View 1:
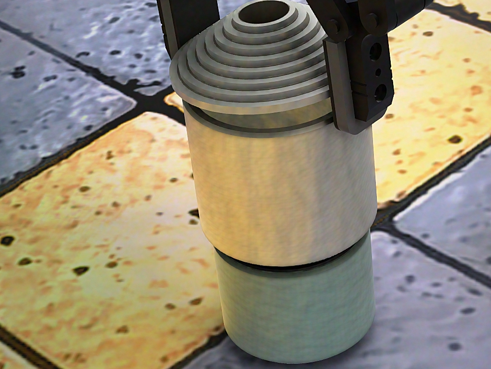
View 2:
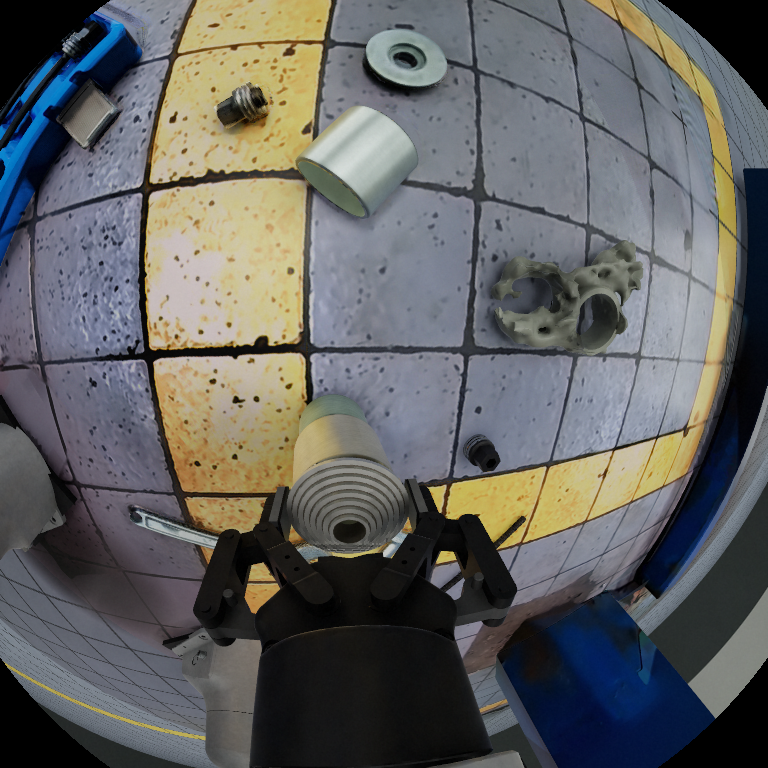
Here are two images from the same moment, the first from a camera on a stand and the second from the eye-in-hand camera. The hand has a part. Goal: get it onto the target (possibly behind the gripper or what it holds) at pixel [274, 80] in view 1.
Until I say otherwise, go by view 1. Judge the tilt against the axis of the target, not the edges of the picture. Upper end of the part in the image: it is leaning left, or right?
left
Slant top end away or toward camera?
toward
